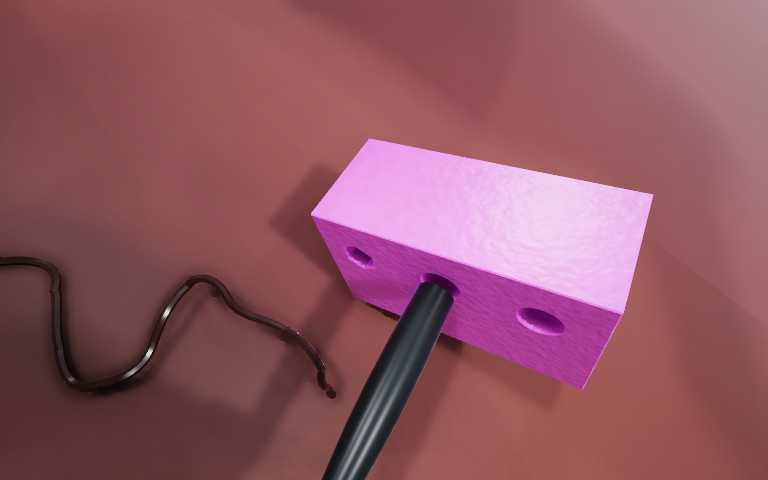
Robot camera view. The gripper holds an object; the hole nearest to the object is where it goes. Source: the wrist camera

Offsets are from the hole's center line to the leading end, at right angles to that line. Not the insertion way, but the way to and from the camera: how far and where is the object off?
1.9 mm too far from the camera

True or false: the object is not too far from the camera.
False
